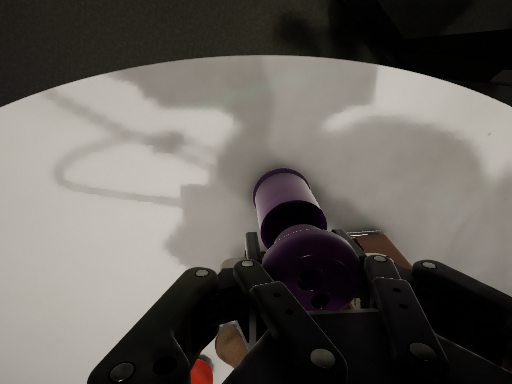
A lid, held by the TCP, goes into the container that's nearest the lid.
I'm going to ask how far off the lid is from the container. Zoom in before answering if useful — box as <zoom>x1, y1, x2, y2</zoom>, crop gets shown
<zoom>220, 130, 420, 330</zoom>
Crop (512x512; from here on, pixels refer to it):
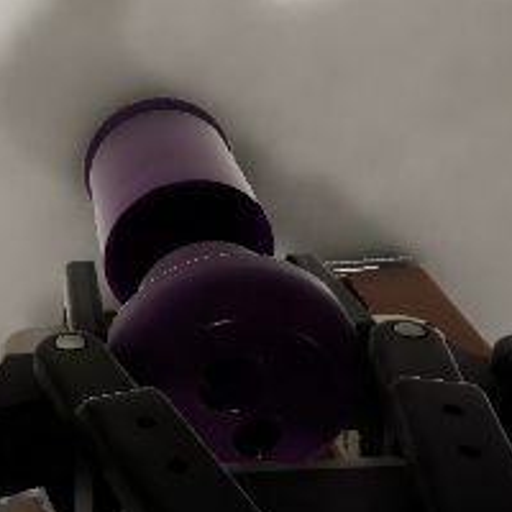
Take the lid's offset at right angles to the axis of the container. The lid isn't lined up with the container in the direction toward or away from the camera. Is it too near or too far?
Too near
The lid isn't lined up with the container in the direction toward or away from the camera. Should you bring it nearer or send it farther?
Farther
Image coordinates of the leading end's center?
(206, 303)
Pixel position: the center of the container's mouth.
(189, 257)
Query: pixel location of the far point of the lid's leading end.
(225, 356)
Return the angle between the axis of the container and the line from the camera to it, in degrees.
34°
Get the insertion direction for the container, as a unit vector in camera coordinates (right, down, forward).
[-0.07, -0.41, 0.91]
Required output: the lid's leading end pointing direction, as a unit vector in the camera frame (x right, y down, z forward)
[-0.05, -0.41, 0.91]
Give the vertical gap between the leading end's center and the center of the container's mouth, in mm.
33 mm
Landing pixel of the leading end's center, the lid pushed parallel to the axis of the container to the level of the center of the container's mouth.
(178, 223)
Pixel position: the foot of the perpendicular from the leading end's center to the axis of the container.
(218, 340)
